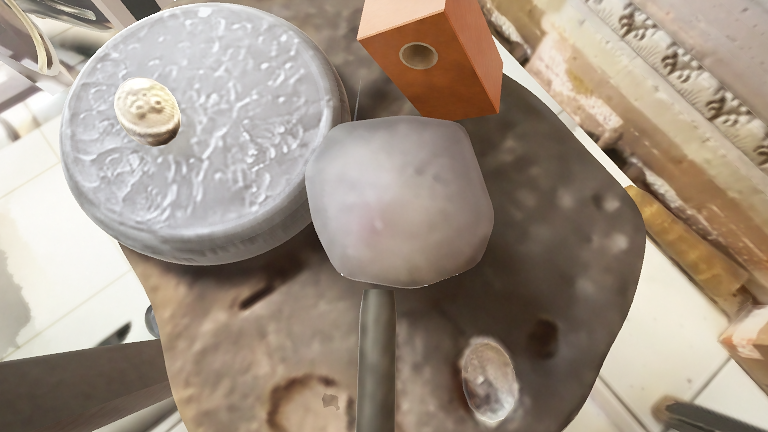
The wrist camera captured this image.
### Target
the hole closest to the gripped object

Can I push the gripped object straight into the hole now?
No. Tilt the gripped object's tail end 8.1° left, pivoting on its leading end. Shift the gripped object 1.6 mm towards the camera. Then slide it straight in.
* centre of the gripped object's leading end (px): (378, 290)
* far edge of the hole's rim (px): (416, 67)
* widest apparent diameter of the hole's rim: 34 px
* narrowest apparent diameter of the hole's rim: 23 px
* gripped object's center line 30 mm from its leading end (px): (375, 412)
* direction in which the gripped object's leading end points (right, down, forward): [0.02, -0.97, 0.26]
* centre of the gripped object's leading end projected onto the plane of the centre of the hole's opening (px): (416, 59)
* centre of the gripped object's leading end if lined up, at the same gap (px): (380, 290)
